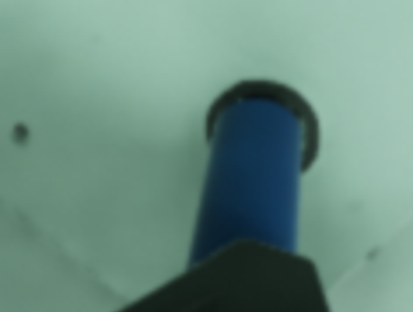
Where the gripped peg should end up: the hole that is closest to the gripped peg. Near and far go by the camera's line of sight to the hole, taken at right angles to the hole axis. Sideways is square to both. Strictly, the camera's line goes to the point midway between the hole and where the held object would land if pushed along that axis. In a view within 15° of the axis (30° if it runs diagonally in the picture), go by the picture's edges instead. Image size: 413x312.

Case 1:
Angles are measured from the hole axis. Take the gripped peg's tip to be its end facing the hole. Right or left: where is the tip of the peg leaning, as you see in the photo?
left

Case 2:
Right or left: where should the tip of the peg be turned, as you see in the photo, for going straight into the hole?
right

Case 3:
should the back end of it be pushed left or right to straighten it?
left

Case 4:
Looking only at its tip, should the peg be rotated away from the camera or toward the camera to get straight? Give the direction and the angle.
Away from the camera, 12°

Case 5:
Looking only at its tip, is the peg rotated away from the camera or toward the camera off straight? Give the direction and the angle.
Toward the camera, 12°

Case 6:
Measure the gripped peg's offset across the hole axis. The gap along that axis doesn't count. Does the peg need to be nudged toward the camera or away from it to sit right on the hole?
Away from it
